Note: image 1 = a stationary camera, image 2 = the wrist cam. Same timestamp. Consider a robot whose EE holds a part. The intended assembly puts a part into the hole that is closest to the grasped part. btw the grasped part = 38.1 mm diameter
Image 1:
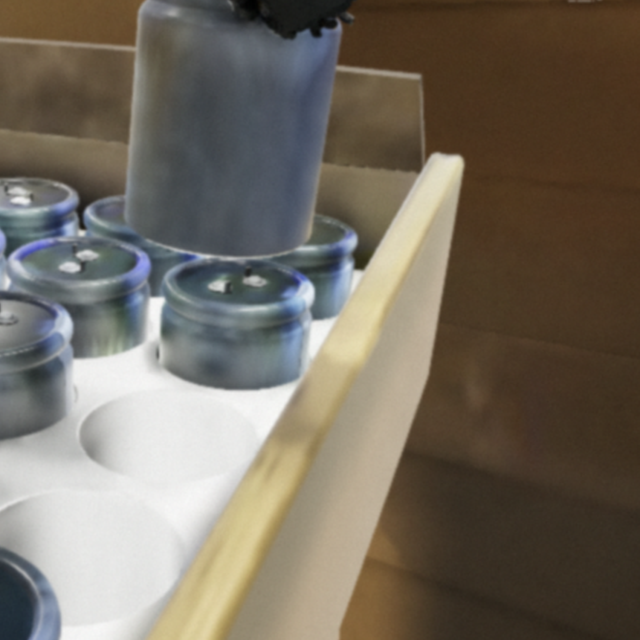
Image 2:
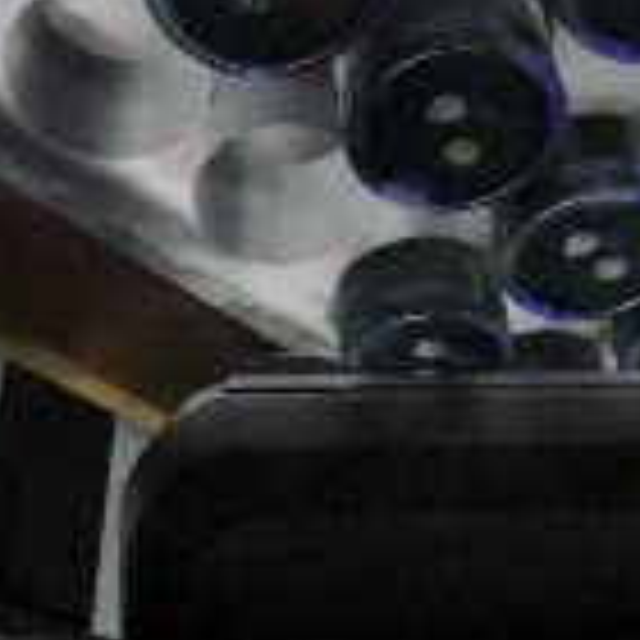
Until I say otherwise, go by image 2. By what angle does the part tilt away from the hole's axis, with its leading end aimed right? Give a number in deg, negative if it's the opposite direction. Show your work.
Leading end at (291, 409)
10 mm back along its center line: (292, 455)
If it were straight, that would be at (293, 454)
The difference has a component of 0.7 px left
At about 5.52 px/mm, that's 0.7 / 5.52 = 0.1 mm
Its tail end leans asin(0.1 / 10) = 1° that way, so its leading end points right
Final answer: 1
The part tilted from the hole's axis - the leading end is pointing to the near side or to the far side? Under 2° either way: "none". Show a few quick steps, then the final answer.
Leading end at (291, 409)
10 mm back along its center line: (292, 455)
If it were straight, that would be at (293, 454)
The difference has a component of 1.9 px to the far side
At about 3.03 px/mm, that's 1.9 / 3.03 = 0.6 mm
Its tail end leans asin(0.6 / 10) = 3° that way, so its leading end points to the near side
Final answer: Near side
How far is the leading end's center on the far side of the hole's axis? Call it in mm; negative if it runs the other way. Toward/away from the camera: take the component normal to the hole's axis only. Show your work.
Image 2: leading end at (291, 409), hole at (285, 201)
Image 1: leading end at (216, 228), hole at (167, 431)
Let g be the gap along the axis, d the offset away from image 2's camera, and s the offset to the right in image 2
s ≈ 0.1 mm
In image 2 it looks 38.5 mm out along the axis: 0.68 g + 0.74 d = 38.5
In image 1 it looks 8.9 mm across the axis (right is positive): 0.91 d - 0.41 s = 8.9
Solving: g = 45.9 mm, d = 9.8 mm
Final answer: 9.8
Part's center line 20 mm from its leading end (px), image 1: (227, 131)
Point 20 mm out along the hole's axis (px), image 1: (170, 350)
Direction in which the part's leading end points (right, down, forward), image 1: [-0.08, 0.91, 0.40]
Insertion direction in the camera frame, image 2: [0.00, -0.76, 0.64]
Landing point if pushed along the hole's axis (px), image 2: (287, 235)
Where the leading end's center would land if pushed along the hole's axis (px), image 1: (207, 423)
